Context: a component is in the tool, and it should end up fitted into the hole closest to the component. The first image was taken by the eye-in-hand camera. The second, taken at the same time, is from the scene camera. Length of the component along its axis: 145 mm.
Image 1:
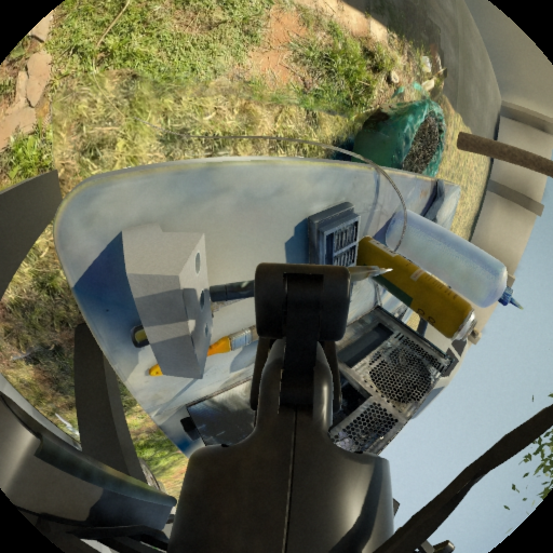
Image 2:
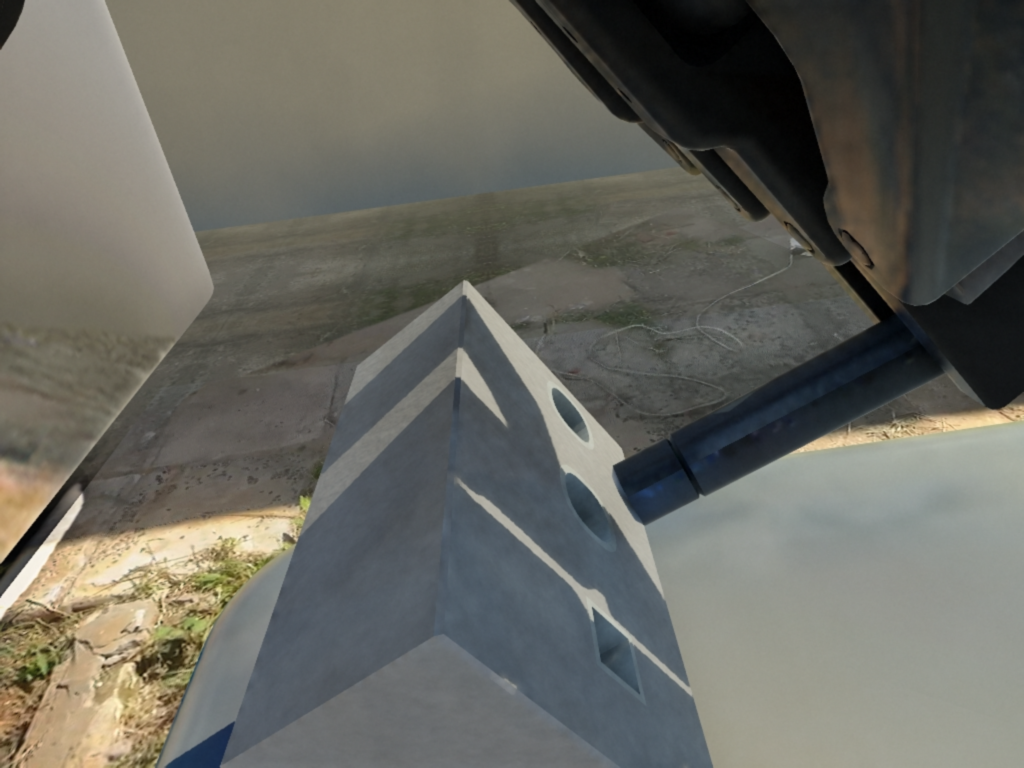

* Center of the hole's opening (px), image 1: (202, 300)
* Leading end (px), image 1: (210, 294)
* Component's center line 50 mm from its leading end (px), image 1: (280, 284)
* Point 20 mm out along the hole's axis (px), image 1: (231, 301)
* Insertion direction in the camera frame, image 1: [-1.00, -0.04, -0.07]
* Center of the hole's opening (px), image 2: (588, 507)
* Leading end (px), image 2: (623, 498)
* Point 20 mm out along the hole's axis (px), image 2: (688, 443)
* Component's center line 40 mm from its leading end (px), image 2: (840, 385)
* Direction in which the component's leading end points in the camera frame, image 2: [-0.86, 0.48, 0.14]
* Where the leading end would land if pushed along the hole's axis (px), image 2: (600, 512)
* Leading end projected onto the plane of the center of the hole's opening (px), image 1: (203, 294)
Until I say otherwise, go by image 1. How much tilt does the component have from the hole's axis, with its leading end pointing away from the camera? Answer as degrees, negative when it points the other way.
-5
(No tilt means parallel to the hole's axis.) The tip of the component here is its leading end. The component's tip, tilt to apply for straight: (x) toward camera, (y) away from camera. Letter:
y
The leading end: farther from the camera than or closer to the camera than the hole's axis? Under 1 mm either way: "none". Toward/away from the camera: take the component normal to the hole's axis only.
Farther
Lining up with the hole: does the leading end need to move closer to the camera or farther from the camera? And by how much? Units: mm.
Closer, 1.9 mm
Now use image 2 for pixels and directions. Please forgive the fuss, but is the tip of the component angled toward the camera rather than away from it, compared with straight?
Yes
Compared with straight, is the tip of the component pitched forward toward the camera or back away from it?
The tip is pitched forward toward the camera.
